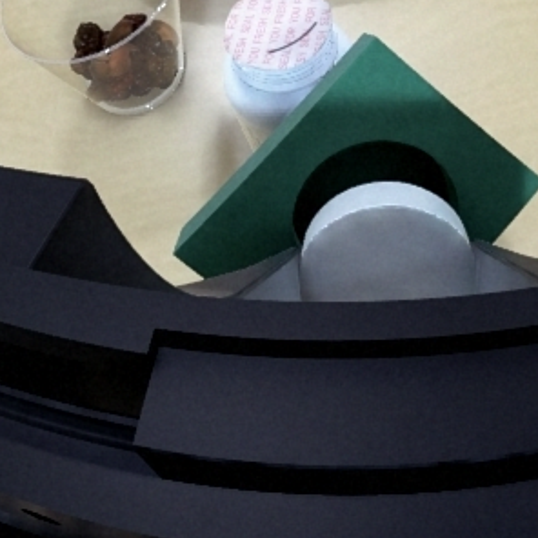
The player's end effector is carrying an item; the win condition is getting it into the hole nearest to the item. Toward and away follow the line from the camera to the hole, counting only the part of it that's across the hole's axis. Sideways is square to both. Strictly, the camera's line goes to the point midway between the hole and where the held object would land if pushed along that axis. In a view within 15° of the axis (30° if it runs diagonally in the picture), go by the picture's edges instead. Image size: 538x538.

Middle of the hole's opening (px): (378, 219)
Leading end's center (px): (385, 255)
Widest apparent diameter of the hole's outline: 168 px
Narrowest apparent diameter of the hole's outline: 148 px
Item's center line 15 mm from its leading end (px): (387, 280)
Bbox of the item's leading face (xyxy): [303, 181, 467, 320]
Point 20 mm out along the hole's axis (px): (393, 247)
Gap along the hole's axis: 5 mm
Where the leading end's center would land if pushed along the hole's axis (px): (382, 248)
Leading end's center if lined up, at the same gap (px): (381, 225)
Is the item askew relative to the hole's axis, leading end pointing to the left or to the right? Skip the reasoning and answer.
Right
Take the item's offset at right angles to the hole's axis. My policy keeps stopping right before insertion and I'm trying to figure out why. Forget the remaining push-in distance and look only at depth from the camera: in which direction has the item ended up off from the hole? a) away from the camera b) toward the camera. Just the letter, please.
a
